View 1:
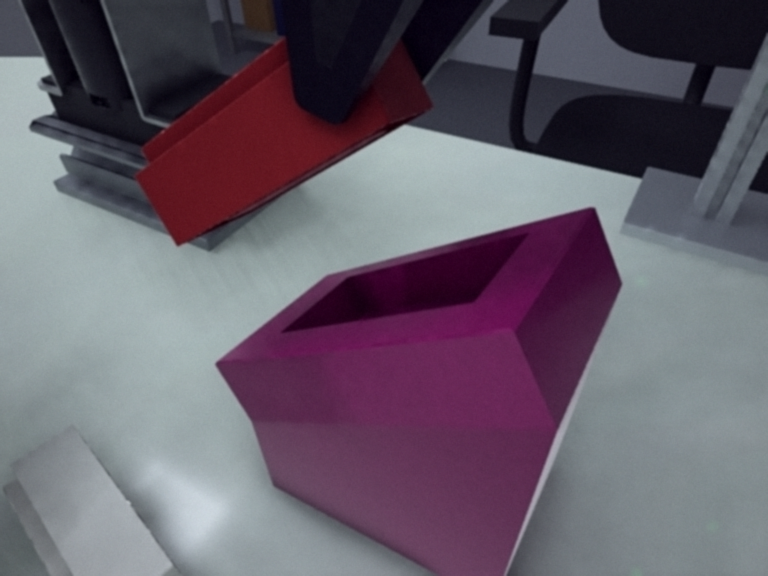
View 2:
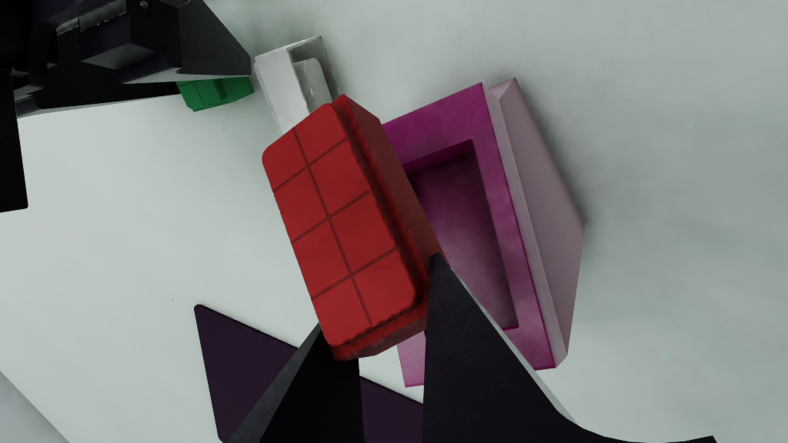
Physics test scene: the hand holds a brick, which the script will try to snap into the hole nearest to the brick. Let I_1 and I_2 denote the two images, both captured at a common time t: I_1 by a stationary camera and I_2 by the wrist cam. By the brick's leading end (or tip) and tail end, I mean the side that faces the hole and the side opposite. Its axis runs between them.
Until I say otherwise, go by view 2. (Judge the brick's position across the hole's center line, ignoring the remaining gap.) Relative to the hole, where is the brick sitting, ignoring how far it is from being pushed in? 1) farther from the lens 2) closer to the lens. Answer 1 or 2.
1

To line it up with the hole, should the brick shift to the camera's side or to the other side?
the camera's side

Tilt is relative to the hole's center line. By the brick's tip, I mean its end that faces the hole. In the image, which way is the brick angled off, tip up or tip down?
Tip down

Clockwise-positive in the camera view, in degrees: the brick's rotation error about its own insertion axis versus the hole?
-15°

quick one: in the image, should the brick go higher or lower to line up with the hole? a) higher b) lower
b
